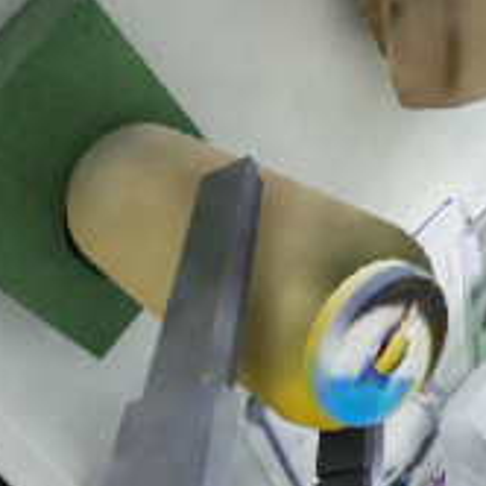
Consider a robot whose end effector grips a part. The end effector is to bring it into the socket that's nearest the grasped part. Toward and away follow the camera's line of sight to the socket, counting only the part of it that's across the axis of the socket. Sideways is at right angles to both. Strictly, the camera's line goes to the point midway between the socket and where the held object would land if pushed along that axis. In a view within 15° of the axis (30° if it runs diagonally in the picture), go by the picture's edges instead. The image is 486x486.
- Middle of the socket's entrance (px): [131, 208]
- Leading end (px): [134, 197]
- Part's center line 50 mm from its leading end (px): [215, 246]
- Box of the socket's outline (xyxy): [64, 135, 192, 277]
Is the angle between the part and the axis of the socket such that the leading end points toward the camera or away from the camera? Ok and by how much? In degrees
Away, 10°
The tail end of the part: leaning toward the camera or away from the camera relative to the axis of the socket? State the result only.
Toward
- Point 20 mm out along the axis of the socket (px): [165, 231]
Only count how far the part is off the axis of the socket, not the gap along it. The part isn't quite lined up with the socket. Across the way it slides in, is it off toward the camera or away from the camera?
toward
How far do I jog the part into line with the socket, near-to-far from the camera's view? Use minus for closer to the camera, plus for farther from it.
+5.3 mm
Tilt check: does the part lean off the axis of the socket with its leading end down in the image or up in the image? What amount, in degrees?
0°
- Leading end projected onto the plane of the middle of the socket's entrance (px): [126, 191]
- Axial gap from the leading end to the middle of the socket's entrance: 4.9 mm
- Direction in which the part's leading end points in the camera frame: [-0.51, -0.24, 0.83]
